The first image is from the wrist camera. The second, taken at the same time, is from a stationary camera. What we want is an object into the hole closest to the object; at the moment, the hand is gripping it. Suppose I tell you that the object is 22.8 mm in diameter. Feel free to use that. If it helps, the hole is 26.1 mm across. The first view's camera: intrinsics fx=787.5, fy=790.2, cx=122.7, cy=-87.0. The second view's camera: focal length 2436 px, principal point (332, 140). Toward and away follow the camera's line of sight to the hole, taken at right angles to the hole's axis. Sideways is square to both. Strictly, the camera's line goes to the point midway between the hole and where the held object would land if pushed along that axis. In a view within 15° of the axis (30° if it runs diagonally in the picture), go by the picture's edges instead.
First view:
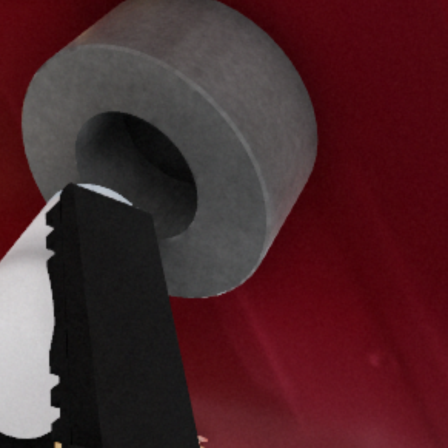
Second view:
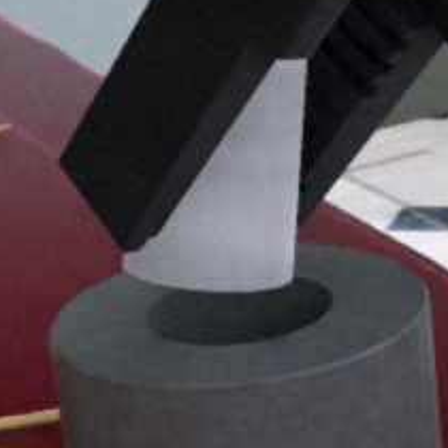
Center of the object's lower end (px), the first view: (97, 243)
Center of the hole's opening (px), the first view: (133, 176)
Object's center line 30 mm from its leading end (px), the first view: (12, 367)
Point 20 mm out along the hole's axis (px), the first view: (69, 249)
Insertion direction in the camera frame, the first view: [0.52, -0.32, 0.79]
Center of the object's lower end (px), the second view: (207, 270)
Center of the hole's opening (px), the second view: (238, 308)
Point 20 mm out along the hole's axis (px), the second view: (223, 168)
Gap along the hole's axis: 9.0 mm
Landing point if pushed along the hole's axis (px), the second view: (214, 334)
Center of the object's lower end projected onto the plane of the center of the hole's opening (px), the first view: (123, 211)
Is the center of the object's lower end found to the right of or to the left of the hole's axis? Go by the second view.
Left
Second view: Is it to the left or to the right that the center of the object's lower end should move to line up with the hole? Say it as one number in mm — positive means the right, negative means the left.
3.6
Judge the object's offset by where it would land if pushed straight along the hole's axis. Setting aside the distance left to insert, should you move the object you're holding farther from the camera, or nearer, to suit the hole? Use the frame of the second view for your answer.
Farther
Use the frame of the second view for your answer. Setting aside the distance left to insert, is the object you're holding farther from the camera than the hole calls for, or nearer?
Nearer
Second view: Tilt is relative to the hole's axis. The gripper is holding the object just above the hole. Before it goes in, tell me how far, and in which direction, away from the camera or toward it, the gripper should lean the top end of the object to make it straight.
7 degrees, toward the camera
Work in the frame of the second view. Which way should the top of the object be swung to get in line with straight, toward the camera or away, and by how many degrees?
Toward the camera, 7°
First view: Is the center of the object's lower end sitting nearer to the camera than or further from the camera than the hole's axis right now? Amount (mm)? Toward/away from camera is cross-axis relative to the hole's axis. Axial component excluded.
Further, 8.9 mm
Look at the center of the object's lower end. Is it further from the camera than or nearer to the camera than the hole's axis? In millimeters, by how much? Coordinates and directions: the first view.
Further, 8.9 mm
